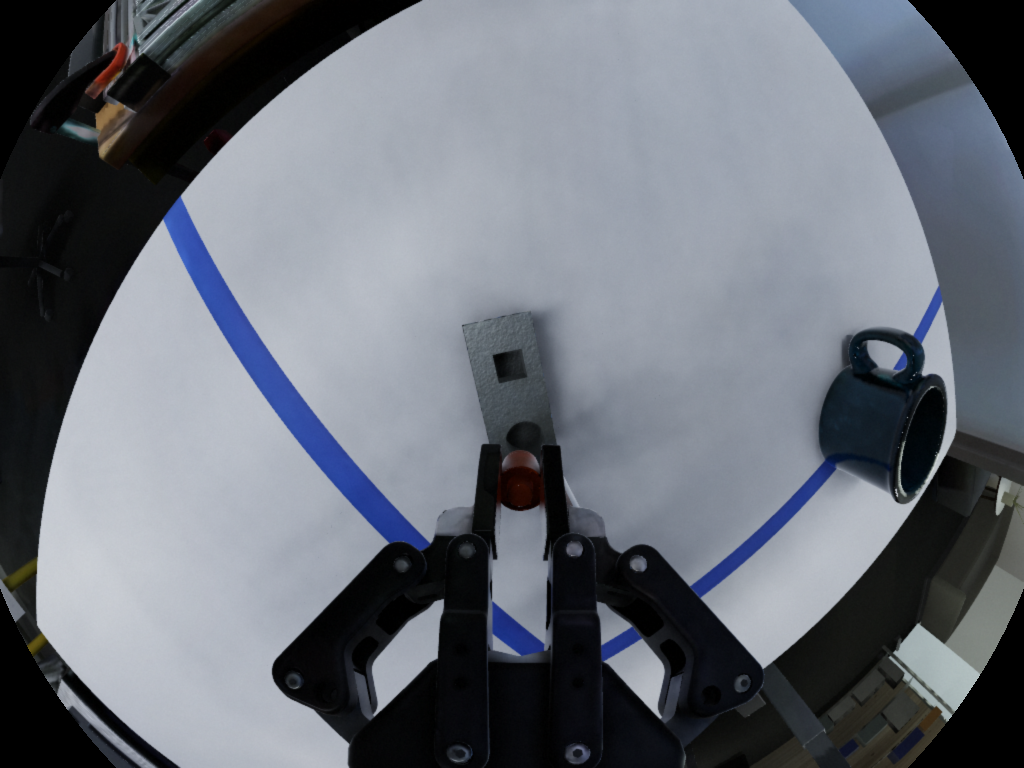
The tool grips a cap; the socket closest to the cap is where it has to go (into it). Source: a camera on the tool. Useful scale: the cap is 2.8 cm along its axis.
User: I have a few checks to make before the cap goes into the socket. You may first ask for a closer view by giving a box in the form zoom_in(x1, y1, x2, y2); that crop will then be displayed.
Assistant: zoom_in(440, 360, 590, 510)
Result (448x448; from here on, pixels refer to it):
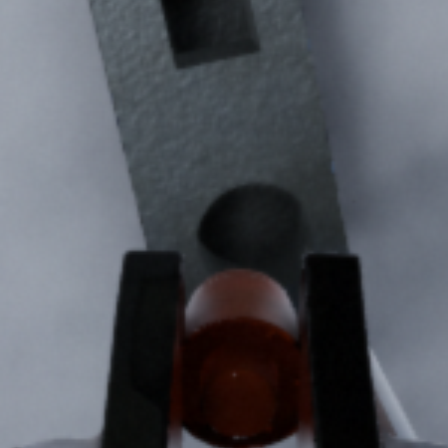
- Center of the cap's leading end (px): (239, 317)
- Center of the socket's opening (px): (256, 240)
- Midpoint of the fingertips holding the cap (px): (240, 301)
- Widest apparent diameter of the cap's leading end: 108 px
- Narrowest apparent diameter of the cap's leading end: 99 px
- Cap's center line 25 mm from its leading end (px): (239, 394)
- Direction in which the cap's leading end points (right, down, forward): [0.02, -0.16, 0.99]
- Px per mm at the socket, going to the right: 5.7
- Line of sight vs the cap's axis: 22 deg
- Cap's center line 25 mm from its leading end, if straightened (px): (259, 395)
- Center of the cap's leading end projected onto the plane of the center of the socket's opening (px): (217, 227)
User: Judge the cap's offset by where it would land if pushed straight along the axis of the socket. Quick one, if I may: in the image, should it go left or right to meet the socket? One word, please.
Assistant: right
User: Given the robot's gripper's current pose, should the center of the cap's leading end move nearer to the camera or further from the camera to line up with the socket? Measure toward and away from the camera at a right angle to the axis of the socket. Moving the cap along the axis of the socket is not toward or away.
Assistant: Further
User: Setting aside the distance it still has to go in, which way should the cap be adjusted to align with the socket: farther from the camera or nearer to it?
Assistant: Farther
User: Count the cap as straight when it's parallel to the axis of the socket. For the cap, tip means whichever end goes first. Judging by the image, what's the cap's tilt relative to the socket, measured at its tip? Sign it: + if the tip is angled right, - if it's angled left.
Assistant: 5°
